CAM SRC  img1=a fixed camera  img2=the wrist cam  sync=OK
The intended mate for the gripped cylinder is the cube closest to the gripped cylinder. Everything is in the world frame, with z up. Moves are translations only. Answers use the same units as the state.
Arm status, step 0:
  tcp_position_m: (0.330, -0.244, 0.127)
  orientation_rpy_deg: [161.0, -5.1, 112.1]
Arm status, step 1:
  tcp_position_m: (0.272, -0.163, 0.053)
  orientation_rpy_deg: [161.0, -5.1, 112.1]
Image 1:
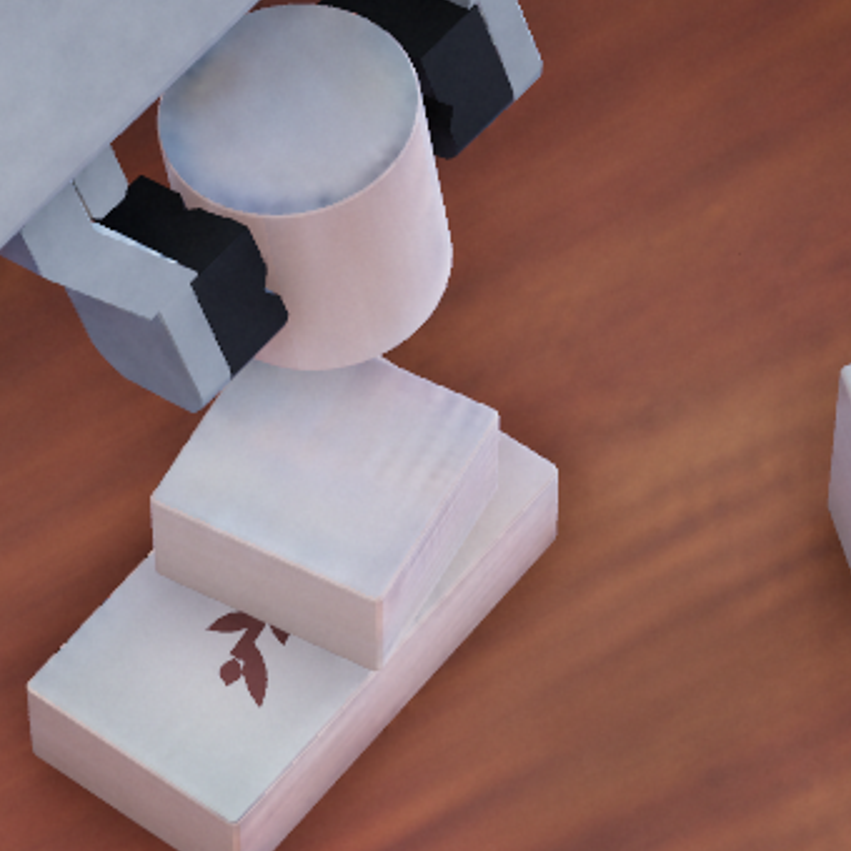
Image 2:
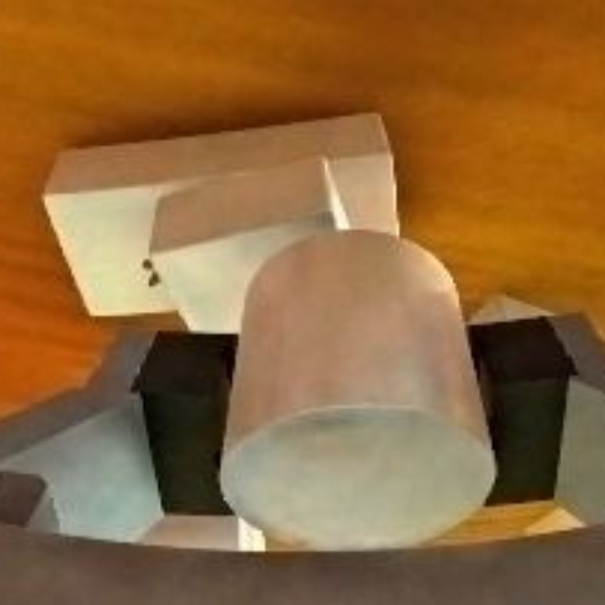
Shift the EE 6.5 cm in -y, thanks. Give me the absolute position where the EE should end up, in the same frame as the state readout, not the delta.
(0.272, -0.228, 0.053)
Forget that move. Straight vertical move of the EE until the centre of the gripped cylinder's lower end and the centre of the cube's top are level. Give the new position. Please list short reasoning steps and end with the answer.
Now at (0.272, -0.163, 0.053)
Move by (0.000, 0.000, -0.014)
x: 0.272 + 0.000 = 0.272
y: -0.163 + 0.000 = -0.163
z: 0.053 - 0.014 = 0.039
=> (0.272, -0.163, 0.039)
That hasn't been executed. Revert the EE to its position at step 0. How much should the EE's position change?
(0.058, -0.081, 0.074)
